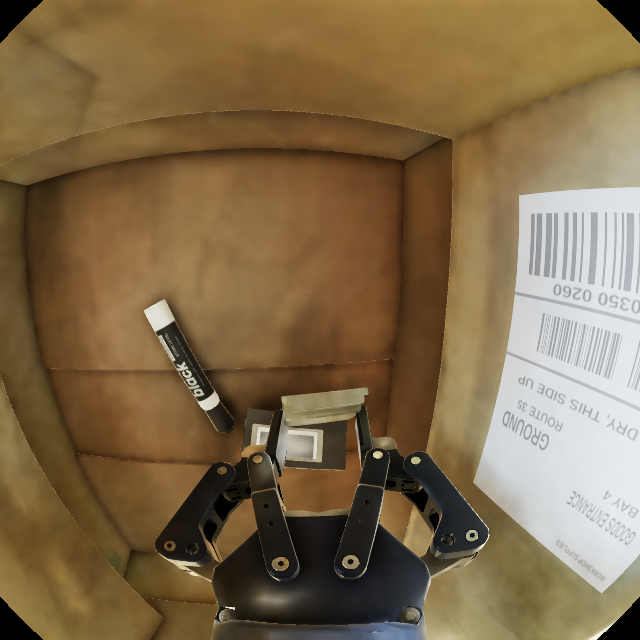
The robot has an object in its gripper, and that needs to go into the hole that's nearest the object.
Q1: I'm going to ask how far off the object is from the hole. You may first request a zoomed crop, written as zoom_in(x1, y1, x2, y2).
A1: zoom_in(210, 330, 390, 510)
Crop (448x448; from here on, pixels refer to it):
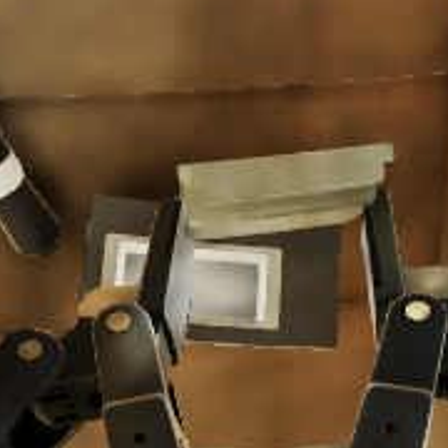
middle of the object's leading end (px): (264, 194)
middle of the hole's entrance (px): (191, 282)
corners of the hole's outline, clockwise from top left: (120, 240), (267, 254), (264, 322), (113, 308)
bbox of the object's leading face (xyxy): [177, 148, 349, 240]
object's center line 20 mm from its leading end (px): (278, 197)
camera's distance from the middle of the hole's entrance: 22.0 cm
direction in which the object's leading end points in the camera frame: [-0.17, 0.26, 0.95]

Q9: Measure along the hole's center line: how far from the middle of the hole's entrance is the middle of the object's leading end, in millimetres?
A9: Unclear from nearly end-on: probably 20 to 43 mm. A look from the side would help.
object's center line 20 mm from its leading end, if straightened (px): (273, 175)

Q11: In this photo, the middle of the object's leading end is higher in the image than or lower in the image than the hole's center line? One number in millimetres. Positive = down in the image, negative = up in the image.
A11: -20

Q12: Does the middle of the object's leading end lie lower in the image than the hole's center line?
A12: no

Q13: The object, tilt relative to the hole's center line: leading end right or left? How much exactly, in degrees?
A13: 3° left

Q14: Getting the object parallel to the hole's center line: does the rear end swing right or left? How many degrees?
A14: 3° left

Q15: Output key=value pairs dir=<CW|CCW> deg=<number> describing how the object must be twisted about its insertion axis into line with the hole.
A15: dir=CW deg=11

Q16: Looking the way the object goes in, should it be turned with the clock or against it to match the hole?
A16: With it

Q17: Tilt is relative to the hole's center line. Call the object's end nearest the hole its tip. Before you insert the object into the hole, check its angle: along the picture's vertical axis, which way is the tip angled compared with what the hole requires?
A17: Up
